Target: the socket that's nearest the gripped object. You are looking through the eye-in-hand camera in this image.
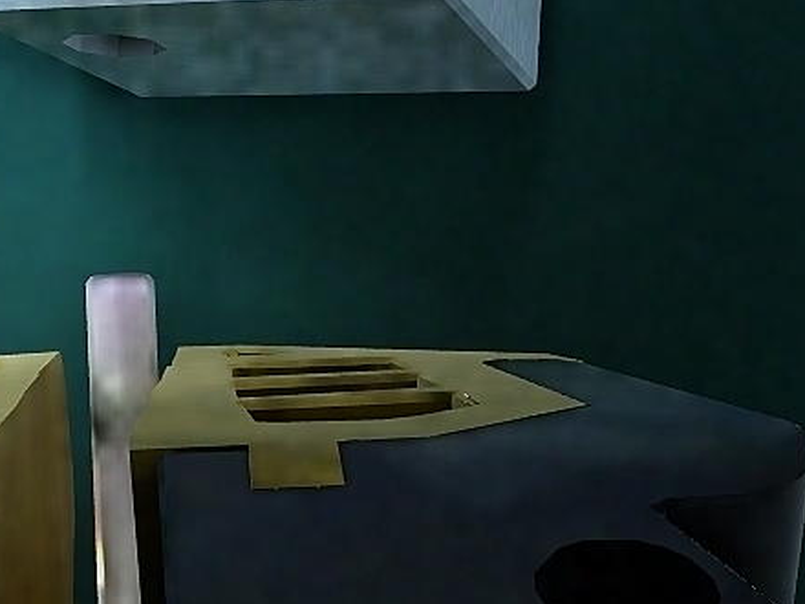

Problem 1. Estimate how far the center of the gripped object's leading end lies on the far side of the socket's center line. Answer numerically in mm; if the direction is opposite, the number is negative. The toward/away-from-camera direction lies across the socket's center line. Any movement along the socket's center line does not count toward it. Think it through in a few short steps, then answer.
Leading end at (119, 275), socket at (114, 45)
Gap along the axis ≈ 19.2 mm
Pushed straight in, it lands at (135, 42)
Its miss has a component of 4.7 px closer to the camera
Scale that way ≈ 2.61 px/mm
Offset = 4.7 / 2.61 = 1.8 mm
Final answer: -1.8
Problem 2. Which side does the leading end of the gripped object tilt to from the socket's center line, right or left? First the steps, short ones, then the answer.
Leading end at (119, 275)
20 mm back along its center line: (129, 522)
If it were straight, that would be at (103, 521)
The difference has a component of 26.3 px right
At about 12.36 px/mm, that's 26.3 / 12.36 = 2.1 mm
Its rear end leans asin(2.1 / 20) = 6° that way, so its leading end points left
Final answer: left
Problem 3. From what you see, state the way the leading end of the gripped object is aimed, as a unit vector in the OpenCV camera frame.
[-0.04, -1.00, 0.06]
